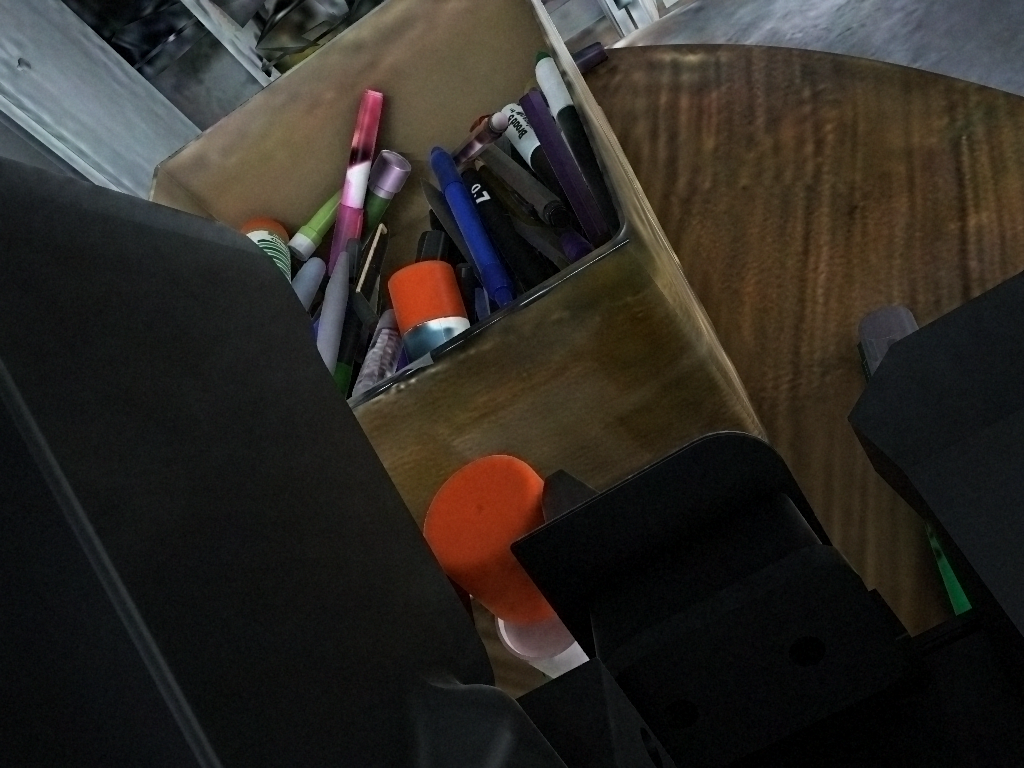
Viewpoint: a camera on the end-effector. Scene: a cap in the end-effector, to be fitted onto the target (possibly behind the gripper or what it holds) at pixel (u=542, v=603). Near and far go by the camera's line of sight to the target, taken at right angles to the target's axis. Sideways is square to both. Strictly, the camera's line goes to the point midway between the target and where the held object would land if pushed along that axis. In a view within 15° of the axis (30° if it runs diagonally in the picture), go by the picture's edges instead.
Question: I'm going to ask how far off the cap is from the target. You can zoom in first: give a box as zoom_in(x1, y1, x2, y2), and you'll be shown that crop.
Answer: zoom_in(430, 420, 730, 720)
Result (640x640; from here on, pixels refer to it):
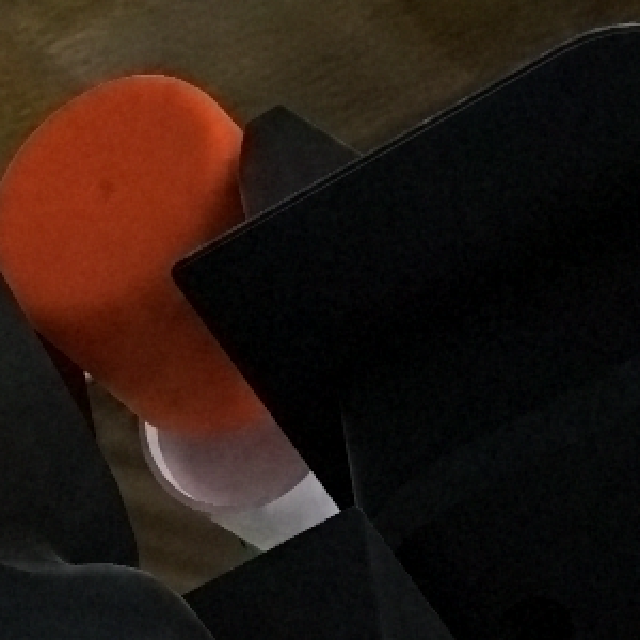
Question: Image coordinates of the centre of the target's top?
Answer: [239, 392]
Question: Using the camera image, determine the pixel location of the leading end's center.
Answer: [225, 309]
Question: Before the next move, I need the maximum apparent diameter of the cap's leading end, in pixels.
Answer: 270 px
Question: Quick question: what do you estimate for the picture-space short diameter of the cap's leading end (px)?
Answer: 207 px
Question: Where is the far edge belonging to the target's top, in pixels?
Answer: [163, 335]
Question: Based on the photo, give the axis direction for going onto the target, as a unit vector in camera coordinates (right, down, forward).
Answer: [0.51, 0.52, 0.68]
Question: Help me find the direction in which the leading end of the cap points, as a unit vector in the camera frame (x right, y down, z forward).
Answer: [0.49, 0.59, 0.64]
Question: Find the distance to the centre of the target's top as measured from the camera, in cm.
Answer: 17.2 cm
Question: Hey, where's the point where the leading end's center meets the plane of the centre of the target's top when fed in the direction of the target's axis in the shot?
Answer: [240, 321]
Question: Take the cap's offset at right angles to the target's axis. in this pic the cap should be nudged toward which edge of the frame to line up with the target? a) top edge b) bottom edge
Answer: b
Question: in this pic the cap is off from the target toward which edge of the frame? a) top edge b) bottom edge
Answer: a
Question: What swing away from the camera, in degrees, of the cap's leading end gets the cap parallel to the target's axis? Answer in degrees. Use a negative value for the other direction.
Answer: +3
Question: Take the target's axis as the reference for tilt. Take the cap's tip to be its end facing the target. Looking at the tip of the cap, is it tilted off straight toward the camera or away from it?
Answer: Toward
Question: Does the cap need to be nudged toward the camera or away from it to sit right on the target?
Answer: Toward it
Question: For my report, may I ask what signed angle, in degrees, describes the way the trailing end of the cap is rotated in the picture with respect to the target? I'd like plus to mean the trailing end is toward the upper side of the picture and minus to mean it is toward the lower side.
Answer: +4°
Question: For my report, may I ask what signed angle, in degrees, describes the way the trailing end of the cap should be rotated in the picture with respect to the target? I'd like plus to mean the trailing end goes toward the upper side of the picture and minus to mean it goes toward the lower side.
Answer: -4°
